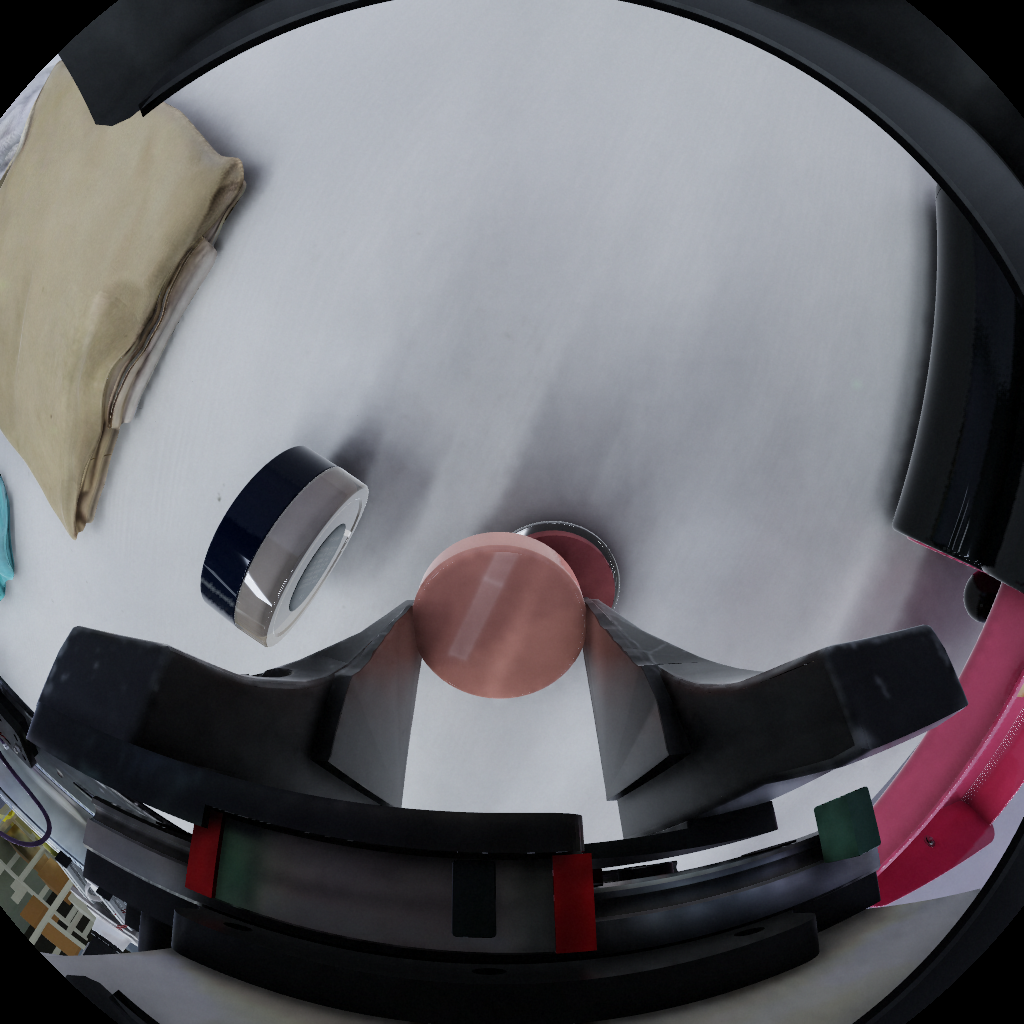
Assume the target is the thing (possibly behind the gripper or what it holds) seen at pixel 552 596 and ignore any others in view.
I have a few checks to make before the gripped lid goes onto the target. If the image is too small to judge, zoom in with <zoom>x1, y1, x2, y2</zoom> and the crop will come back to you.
<zoom>320, 370, 670, 720</zoom>
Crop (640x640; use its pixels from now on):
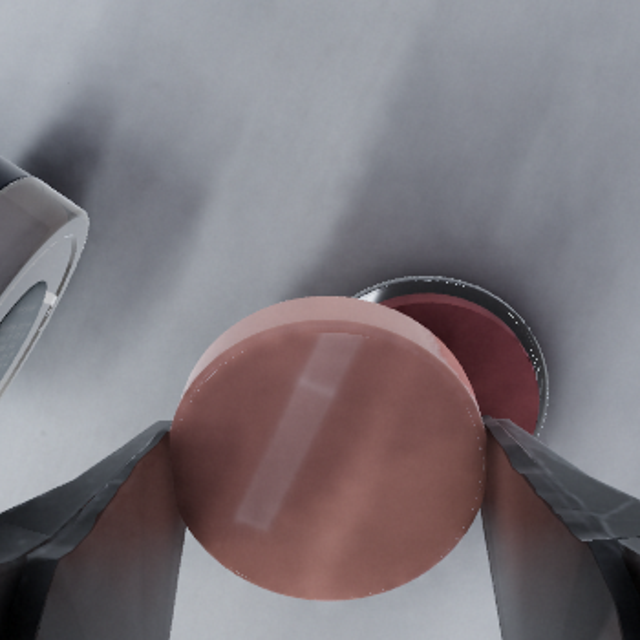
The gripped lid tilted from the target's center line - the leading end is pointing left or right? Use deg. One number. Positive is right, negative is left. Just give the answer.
0
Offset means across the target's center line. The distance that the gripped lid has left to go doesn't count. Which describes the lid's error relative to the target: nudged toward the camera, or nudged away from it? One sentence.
It's nudged toward the camera.
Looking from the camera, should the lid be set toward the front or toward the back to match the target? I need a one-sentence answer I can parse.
It should be set toward the back.
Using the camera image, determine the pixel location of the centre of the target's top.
(424, 413)
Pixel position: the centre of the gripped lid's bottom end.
(328, 440)
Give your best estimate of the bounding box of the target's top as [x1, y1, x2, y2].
[306, 301, 539, 513]
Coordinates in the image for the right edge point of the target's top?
(541, 402)
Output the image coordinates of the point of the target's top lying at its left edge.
(306, 423)
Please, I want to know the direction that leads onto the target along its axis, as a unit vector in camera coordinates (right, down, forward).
[0.00, -0.25, 0.97]
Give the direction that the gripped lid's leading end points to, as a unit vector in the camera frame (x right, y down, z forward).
[-0.01, -0.25, 0.97]
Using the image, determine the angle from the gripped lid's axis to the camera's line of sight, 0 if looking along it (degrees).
27 degrees
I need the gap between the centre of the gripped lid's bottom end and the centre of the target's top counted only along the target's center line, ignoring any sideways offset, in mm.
17.7 mm
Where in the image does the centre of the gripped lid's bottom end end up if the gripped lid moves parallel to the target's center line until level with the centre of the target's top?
(330, 400)
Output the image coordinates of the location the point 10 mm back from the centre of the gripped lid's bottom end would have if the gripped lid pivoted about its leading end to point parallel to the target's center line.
(327, 467)
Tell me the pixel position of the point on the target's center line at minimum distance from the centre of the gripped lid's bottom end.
(433, 454)
